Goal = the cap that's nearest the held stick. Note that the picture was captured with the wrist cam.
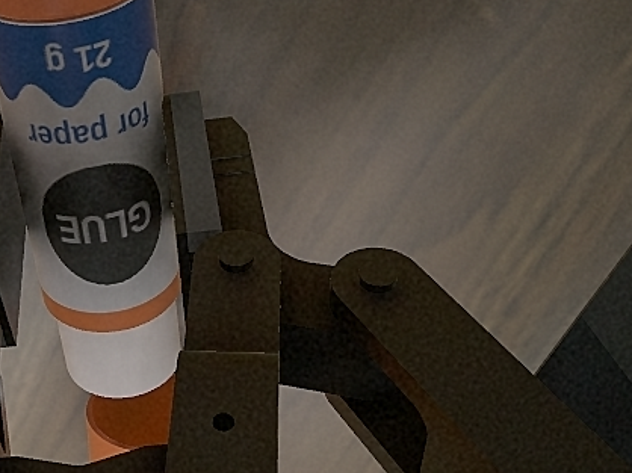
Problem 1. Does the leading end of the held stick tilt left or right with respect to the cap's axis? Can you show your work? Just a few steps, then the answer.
Leading end at x=123, y=354
50 mm back along its center line: x=91, y=160
If it were straight, that would be at x=115, y=138
The difference has a component of 23.8 px left
At about 5.45 px/mm, that's 23.8 / 5.45 = 4.4 mm
Its tail end leans asin(4.4 / 50) = 5° that way, so its leading end points right
So: right

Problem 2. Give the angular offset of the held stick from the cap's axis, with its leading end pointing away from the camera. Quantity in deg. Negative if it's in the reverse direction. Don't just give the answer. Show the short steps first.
If it were straight, the held stick would be seen about 54° from end-on
It's seen about 45° from end-on
Its tail end leans 54 - 45 = 9° towards the camera, so its leading end points away from the camera
So: 9

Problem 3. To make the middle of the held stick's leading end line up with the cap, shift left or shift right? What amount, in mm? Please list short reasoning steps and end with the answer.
Leading end at x=123, y=354, cap at x=149, y=408
Gap along the axis ≈ 13.3 mm
Pushed straight in, it lands at x=125, y=403
Its miss has a component of 24.0 px left
Scale that way ≈ 4.54 px/mm
Offset = 24.0 / 4.54 = 5.3 mm
So: 5.3 mm right

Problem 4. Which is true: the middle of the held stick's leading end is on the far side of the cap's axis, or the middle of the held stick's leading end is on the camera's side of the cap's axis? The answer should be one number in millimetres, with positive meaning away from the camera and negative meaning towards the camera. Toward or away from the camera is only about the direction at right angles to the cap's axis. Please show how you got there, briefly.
Leading end at x=123, y=354, cap at x=149, y=408
Gap along the axis ≈ 13.3 mm
Pushed straight in, it lands at x=125, y=403
Its miss has a component of 5.3 px away from the camera
Scale that way ≈ 2.91 px/mm
Offset = 5.3 / 2.91 = 1.8 mm
So: 1.8
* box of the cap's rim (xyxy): [92, 373, 206, 446]
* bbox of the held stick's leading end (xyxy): [66, 315, 181, 398]
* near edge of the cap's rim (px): x=151, y=447
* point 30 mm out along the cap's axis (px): x=147, y=293
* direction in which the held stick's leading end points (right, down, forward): [0.13, 0.76, 0.63]
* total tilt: 10 degrees
